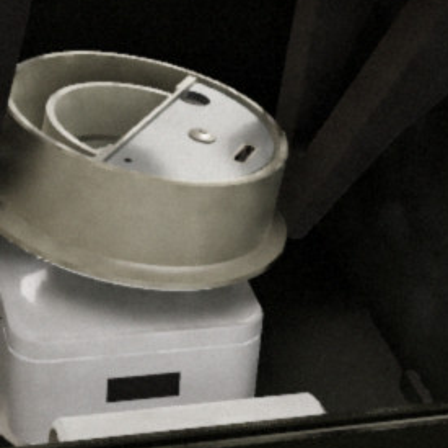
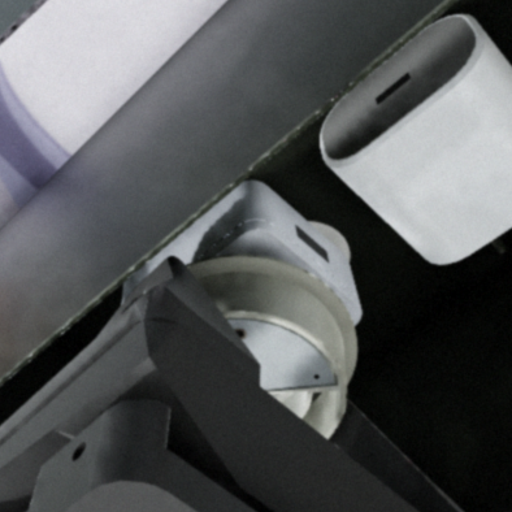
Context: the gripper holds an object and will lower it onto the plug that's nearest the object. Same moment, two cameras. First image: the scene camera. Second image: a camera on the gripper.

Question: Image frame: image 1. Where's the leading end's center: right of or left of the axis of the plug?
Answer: Right

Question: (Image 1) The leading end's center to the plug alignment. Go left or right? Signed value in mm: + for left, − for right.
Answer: 2.3

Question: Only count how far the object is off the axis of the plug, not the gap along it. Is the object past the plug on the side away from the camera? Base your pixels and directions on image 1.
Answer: No

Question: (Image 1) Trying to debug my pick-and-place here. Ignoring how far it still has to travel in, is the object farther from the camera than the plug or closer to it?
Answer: Closer

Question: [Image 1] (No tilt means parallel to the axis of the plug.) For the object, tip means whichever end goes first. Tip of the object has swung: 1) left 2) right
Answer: 1

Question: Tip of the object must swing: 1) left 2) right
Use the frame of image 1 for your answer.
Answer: 2

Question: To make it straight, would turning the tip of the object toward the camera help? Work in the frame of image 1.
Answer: No

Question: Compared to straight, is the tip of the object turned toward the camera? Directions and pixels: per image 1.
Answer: Yes
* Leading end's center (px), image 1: [128, 208]
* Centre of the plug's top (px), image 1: [114, 250]
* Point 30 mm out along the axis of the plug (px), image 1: [119, 101]
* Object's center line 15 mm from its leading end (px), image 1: [144, 133]
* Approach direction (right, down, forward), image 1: [-0.15, 0.81, 0.56]
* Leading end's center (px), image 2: [242, 347]
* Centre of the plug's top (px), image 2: [239, 329]
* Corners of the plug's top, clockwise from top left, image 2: [108, 341], [257, 220], [372, 316], [225, 415]
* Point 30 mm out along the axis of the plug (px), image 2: [246, 415]
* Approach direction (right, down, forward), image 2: [-0.03, -0.66, 0.75]
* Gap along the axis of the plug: 10.0 mm
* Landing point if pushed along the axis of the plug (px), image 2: [240, 321]
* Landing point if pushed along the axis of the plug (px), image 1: [126, 255]

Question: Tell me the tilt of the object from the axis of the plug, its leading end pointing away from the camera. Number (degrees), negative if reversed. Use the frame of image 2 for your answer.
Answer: 7

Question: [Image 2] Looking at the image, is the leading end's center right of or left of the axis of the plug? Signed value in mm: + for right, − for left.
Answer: 0.4
